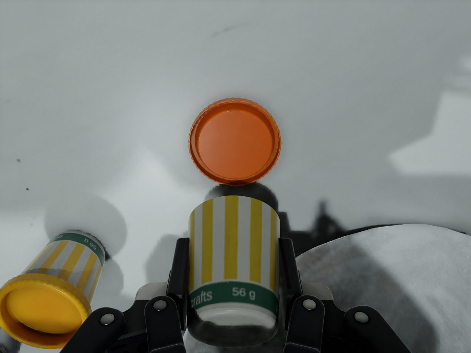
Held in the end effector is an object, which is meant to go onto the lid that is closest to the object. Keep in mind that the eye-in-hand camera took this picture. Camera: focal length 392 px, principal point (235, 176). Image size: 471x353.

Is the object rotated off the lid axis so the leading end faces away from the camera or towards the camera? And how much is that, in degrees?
towards, 19°
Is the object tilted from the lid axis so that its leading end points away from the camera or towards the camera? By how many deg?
towards, 19°
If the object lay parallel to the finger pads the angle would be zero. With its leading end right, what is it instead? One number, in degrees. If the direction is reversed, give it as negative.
1
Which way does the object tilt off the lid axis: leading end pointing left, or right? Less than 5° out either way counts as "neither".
neither
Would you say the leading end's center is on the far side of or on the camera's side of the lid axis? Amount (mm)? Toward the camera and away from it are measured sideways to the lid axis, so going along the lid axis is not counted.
far side, 28.3 mm
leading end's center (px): (234, 225)
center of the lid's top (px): (234, 146)
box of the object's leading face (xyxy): [188, 195, 279, 250]
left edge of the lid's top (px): (196, 145)
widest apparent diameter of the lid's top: 77 px
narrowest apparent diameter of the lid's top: 69 px
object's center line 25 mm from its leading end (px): (233, 269)
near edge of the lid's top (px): (235, 109)
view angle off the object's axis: 53°
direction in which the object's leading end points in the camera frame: [0.01, -0.72, 0.69]
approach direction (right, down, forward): [0.00, -0.46, 0.89]
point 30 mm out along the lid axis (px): (234, 170)
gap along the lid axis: 35.4 mm
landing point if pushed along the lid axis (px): (234, 190)
